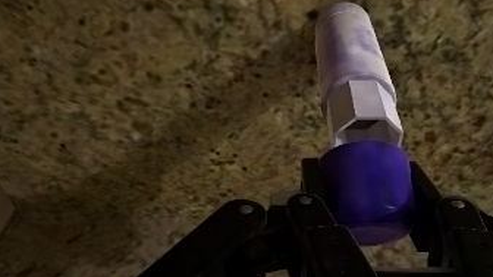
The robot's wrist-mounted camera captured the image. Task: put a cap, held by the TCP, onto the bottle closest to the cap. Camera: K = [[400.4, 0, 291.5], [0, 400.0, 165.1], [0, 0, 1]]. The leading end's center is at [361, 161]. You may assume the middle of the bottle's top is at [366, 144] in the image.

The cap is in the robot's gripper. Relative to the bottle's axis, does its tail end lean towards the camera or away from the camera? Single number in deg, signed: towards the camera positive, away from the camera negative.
-18

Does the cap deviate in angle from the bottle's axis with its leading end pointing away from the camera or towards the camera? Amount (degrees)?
towards, 18°

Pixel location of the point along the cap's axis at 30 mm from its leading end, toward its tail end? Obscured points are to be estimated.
[368, 232]

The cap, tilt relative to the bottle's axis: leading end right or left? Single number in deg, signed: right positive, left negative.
5

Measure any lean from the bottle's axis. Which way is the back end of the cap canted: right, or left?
It's canted left.

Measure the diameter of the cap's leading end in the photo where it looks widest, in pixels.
91 px

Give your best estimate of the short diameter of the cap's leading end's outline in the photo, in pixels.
42 px

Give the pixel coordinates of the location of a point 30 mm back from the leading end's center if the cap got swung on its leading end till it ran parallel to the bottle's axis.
[373, 219]

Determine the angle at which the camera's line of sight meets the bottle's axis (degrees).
42°

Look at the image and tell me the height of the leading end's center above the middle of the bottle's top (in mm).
9.4 mm

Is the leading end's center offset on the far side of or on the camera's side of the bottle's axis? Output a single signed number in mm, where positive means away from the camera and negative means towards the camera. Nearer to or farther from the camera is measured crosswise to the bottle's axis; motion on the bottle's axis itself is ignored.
0.0

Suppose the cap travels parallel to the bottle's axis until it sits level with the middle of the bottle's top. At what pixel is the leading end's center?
[358, 146]

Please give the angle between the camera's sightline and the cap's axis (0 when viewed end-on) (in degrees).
62°
